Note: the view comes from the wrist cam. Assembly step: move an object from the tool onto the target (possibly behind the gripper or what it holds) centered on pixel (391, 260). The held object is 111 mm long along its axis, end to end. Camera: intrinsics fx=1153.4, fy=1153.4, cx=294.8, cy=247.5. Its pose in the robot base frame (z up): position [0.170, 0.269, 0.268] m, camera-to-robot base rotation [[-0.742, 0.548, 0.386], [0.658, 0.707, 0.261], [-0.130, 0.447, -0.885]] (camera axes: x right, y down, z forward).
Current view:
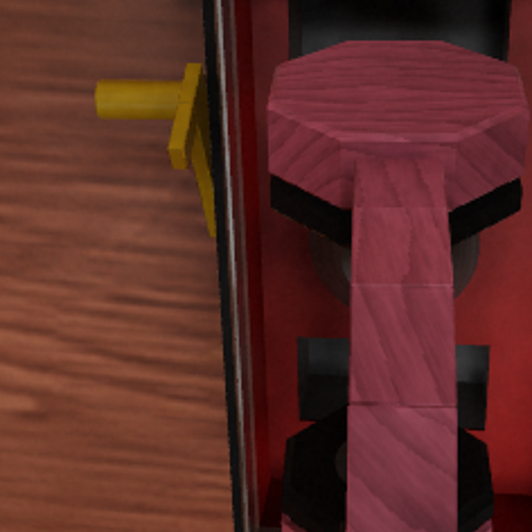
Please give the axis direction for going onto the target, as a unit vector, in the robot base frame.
[0.00, 0.00, -1.00]

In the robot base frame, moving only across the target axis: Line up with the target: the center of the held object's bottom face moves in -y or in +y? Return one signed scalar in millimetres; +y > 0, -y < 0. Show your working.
Move right ≈ 0.1 mm, along [-0.70, 0.71, 0.00]
Move away from the camera ≈ -1.7 mm, along [0.71, 0.70, 0.00]
y: 0.1 × 0.71 + -1.7 × 0.7 = -1.1 mm
Answer: -1.1

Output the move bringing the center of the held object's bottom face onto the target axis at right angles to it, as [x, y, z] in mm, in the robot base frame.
[-1.3, -1.1, 0.0]

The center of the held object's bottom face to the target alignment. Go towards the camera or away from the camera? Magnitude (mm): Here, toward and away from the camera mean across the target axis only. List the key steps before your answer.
Leading end at (388, 279), target at (391, 260)
Gap along the axis ≈ 5.6 mm
Pushed straight on, it lands at (390, 266)
Its miss has a component of 7.0 px away from the camera
Scale that way ≈ 4.06 px/mm
Offset = 7.0 / 4.06 = 1.7 mm
Answer: 1.7 mm towards

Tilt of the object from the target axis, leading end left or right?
Left

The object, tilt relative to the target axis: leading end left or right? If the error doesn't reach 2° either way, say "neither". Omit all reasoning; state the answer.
Left

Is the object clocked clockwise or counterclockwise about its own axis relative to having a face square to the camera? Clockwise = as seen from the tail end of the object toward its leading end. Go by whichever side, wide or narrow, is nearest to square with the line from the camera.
Clockwise

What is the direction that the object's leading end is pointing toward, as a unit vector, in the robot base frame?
[0.01, -0.09, -1.00]

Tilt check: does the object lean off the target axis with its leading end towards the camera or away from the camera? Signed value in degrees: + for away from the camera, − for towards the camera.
-3

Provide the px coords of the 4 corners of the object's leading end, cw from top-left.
(339, 38), (450, 38), (428, 472), (339, 470)

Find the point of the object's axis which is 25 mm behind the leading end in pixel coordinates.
(390, 346)

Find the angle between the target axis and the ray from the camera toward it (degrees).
27

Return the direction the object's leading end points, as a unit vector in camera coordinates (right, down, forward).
[0.06, -0.51, 0.86]

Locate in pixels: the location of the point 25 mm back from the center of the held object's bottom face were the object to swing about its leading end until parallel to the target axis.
(381, 339)

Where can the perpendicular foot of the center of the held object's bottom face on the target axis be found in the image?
(390, 272)
